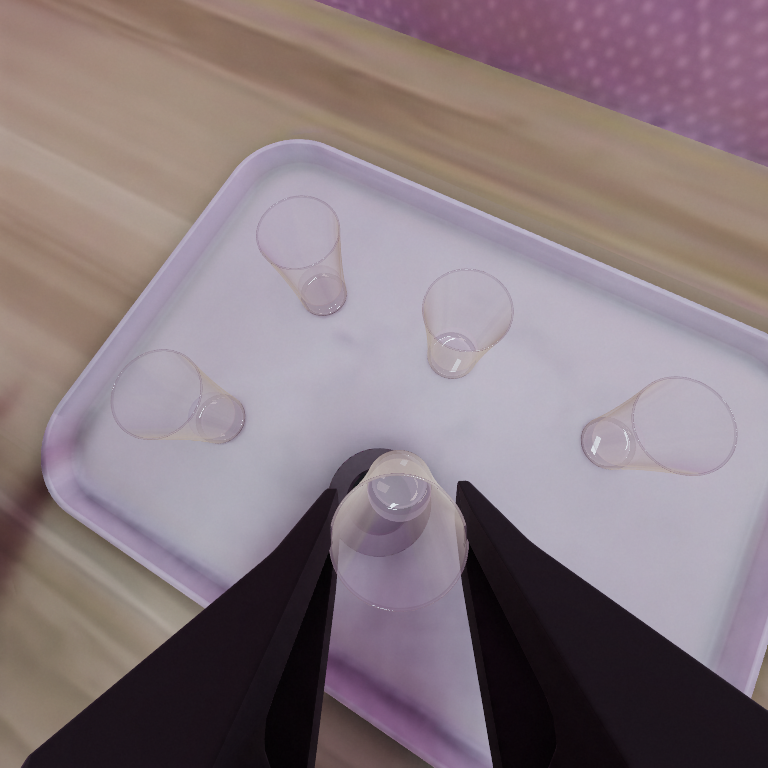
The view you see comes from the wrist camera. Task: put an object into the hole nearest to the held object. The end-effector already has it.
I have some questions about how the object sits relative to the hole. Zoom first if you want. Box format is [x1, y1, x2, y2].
[320, 390, 510, 580]
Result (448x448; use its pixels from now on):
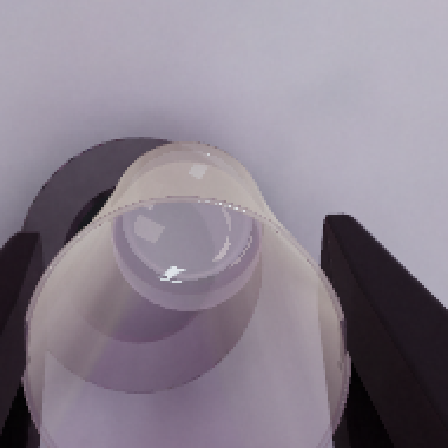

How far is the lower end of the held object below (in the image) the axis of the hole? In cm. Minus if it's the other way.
-0.7

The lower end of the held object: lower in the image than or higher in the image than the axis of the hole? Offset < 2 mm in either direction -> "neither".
Higher

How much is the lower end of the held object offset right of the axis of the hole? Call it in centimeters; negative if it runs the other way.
0.8

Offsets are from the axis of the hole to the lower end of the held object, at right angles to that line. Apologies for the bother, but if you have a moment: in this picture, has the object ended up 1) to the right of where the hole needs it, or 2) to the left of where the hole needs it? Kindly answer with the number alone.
1

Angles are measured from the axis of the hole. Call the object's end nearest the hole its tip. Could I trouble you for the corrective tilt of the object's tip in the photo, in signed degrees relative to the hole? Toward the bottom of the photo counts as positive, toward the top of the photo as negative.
+16.4°

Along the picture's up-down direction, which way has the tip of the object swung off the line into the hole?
Upward

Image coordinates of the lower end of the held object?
(187,215)

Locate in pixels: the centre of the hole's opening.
(138,261)

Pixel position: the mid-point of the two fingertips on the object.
(180,265)

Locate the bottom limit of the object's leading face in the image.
(188,290)

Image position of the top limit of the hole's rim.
(138,182)

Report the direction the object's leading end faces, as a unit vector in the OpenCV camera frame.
[0.05, -0.03, 1.00]

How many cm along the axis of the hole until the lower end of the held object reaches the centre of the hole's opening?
Hard to tell when looking along the axis: probably 0 to 1.8 cm. A side view would help.

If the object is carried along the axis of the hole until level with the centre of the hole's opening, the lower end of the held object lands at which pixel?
(187,216)
